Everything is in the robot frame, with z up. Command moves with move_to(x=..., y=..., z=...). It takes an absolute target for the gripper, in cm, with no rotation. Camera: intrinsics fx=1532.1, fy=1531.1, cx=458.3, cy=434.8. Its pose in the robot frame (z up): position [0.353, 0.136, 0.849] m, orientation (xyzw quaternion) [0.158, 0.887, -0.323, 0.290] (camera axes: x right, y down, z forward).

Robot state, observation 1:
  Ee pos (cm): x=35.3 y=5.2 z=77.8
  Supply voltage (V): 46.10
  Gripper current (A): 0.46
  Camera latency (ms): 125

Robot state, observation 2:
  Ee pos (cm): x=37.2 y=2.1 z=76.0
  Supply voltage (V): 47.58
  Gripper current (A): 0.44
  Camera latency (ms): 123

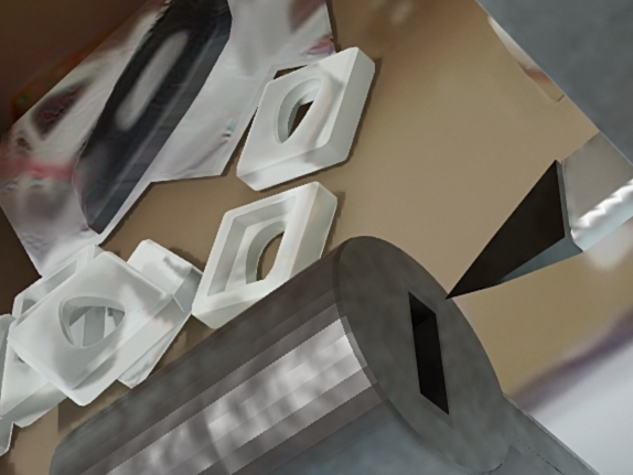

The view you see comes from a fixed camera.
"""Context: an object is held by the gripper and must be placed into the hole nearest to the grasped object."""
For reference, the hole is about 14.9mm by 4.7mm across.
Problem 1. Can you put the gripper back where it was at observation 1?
move_to(x=35.3, y=5.2, z=77.8)

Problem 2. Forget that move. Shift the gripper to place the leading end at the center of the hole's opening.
move_to(x=37.7, y=2.3, z=75.7)
